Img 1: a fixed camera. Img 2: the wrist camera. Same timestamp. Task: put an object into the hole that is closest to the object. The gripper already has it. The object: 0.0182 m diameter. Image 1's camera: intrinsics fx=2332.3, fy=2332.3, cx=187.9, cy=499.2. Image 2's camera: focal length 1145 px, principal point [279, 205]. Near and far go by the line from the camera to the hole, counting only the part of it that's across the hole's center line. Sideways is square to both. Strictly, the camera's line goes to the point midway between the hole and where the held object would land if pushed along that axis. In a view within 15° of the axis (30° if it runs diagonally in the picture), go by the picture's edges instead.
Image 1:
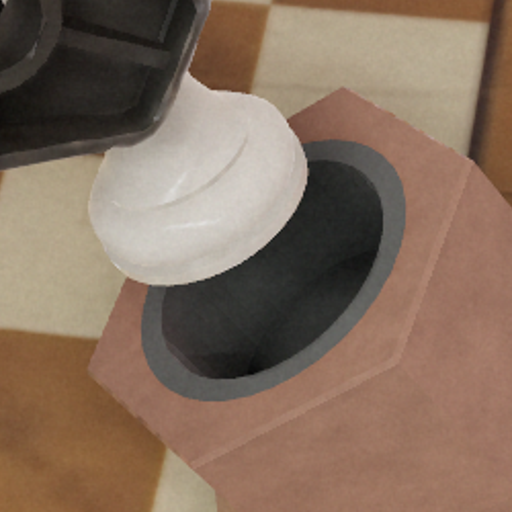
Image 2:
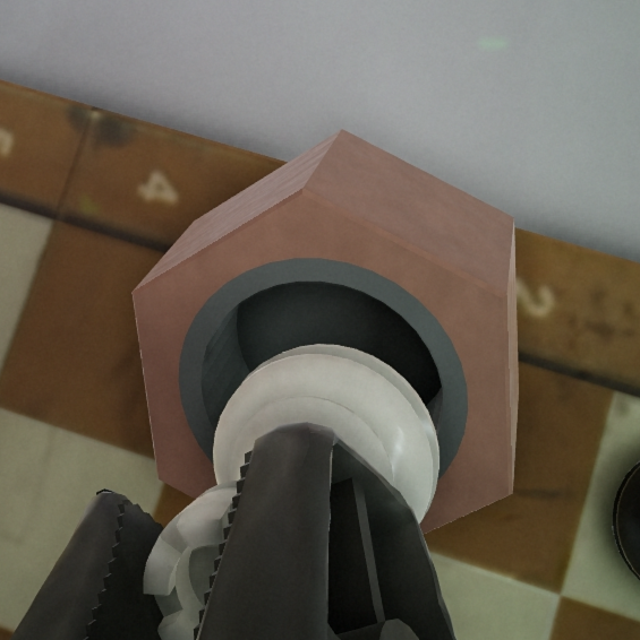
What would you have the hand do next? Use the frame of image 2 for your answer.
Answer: Tilt the object's back end 7° right and 8° to the far side, pivoting on its leading end. Shift the object 2.7 mm left and 2.5 mm to the far side. Then guide it straight in.
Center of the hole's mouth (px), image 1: [269, 267]
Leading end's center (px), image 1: [208, 208]
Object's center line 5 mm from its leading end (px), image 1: [183, 164]
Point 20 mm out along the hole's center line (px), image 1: [134, 126]
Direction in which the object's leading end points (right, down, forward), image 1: [0.42, 0.62, 0.66]
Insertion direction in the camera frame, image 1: [0.57, 0.51, 0.65]
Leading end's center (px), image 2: [332, 448]
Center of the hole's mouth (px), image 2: [319, 394]
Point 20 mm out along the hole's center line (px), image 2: [270, 516]
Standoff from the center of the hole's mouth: 11.7 mm
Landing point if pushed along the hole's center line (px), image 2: [354, 383]
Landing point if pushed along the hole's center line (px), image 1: [285, 288]
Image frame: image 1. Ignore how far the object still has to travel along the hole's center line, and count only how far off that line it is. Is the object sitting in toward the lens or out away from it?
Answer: in
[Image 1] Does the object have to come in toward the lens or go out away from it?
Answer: out
